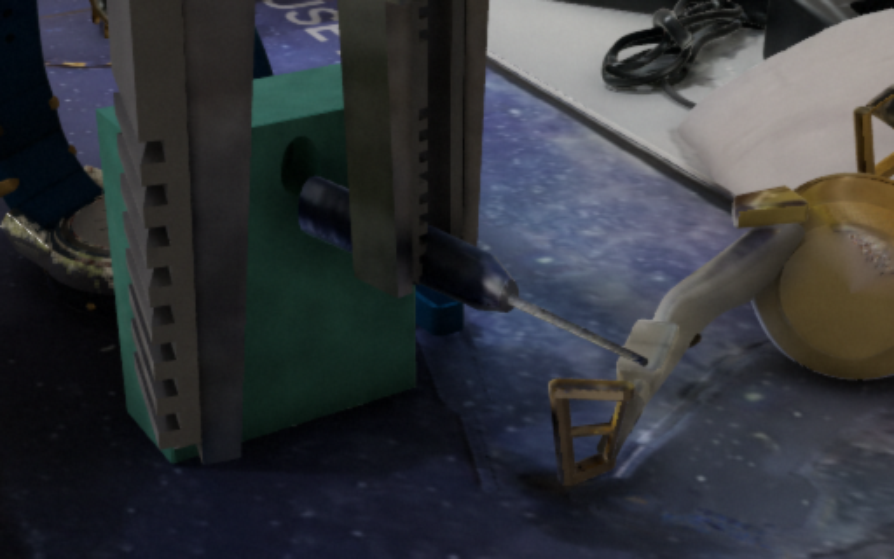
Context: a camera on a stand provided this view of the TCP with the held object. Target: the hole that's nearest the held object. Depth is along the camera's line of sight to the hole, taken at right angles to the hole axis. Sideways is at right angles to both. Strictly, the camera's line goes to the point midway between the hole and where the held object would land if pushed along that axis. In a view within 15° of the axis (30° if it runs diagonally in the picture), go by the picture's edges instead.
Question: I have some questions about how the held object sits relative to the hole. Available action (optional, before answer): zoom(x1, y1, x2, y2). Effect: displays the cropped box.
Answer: zoom(210, 70, 510, 370)
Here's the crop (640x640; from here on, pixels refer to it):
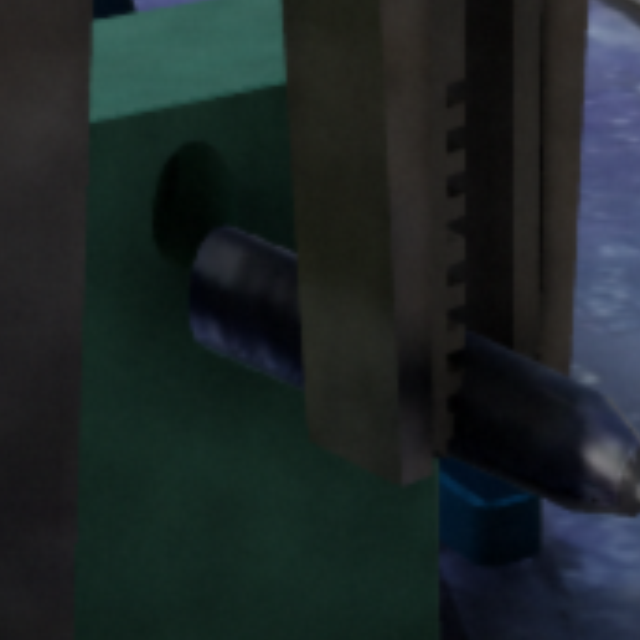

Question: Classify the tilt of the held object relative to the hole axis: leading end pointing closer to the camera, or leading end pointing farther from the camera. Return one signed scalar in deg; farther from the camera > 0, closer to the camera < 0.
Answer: -8.4

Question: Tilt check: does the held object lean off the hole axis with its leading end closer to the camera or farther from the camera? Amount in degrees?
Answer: 8.4° closer

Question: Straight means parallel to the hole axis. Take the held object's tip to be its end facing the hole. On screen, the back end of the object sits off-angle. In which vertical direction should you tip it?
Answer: Down

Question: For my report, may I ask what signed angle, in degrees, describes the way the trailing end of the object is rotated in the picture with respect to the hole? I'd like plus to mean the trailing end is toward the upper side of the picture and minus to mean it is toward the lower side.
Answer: +8.0°

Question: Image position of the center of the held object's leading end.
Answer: (218, 285)

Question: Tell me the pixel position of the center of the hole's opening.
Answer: (194, 205)

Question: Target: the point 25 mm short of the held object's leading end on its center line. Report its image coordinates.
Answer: (398, 366)

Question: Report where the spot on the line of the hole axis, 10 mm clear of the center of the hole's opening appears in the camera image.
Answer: (244, 239)

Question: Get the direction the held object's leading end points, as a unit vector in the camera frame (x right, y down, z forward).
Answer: [-0.70, -0.32, 0.64]

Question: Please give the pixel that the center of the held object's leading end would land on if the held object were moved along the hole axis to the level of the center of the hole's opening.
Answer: (180, 258)

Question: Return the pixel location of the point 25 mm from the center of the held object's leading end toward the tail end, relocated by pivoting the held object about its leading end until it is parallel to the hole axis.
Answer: (352, 382)
